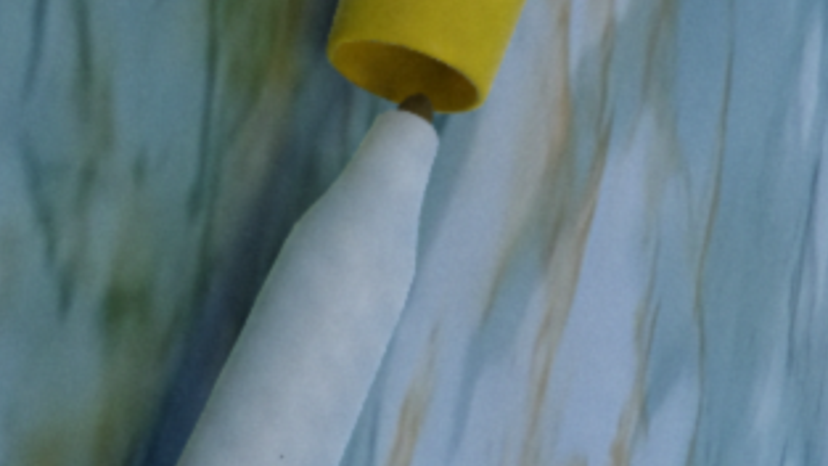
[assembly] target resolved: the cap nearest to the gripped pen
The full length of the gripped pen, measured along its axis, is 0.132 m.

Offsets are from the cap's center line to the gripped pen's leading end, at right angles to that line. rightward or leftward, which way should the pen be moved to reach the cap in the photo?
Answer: leftward
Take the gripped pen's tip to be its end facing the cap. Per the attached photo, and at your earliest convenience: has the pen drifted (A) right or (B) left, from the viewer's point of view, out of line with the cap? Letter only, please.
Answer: A
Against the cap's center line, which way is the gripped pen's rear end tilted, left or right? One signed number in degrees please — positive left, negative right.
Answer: 4.6
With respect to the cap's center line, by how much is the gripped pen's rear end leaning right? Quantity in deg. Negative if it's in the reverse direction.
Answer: -4.6
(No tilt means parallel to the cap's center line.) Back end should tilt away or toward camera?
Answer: away
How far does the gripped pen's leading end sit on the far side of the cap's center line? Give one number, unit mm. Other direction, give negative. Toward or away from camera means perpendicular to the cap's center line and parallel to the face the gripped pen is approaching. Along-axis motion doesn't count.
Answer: 0.5
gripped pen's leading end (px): (423, 95)
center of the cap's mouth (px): (404, 76)
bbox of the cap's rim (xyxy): [333, 41, 476, 110]
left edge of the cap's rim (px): (333, 53)
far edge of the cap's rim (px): (396, 101)
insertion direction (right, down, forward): [0.34, -0.92, 0.22]
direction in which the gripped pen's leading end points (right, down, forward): [0.41, -0.85, 0.32]
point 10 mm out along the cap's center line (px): (354, 221)
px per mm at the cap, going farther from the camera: 5.7
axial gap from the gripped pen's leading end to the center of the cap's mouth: 0.6 mm
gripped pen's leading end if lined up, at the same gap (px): (401, 85)
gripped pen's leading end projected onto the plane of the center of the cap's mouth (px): (426, 86)
